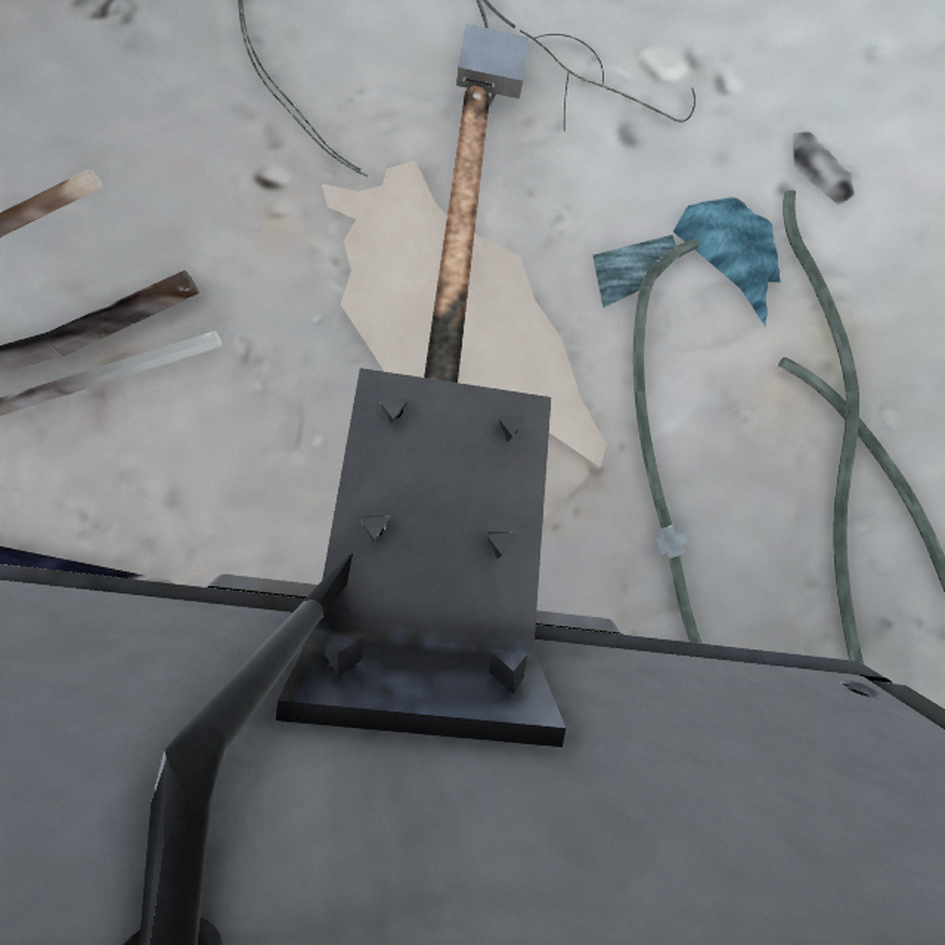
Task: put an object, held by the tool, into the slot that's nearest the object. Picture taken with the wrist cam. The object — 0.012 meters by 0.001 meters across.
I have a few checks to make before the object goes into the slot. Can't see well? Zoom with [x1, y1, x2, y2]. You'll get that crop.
[390, 40, 540, 190]
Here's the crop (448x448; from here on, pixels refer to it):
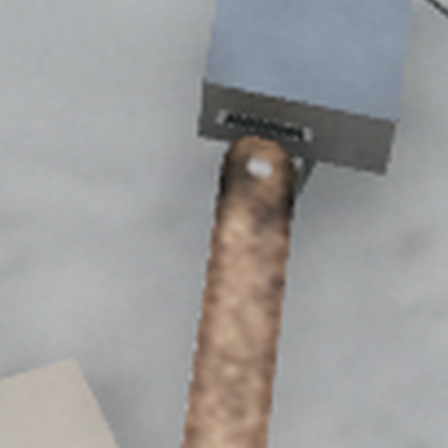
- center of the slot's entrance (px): (265, 126)
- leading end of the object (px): (262, 142)
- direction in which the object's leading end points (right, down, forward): [0.08, -0.90, 0.43]
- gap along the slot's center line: 1 mm
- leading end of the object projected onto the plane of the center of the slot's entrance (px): (263, 136)
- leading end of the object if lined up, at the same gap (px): (264, 132)
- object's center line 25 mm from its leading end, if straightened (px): (245, 261)

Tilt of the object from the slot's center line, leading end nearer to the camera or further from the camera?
further

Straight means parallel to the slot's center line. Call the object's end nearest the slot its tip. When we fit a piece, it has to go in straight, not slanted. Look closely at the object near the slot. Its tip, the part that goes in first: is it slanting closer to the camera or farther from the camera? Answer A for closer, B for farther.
B

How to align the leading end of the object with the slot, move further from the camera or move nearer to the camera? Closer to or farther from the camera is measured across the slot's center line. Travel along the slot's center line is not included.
nearer

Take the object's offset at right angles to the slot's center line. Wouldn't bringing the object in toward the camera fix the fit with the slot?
Yes

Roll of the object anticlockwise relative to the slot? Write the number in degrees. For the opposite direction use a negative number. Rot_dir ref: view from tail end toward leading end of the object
-2

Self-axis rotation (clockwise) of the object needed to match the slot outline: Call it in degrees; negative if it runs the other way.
-2
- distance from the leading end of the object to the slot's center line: 2 mm
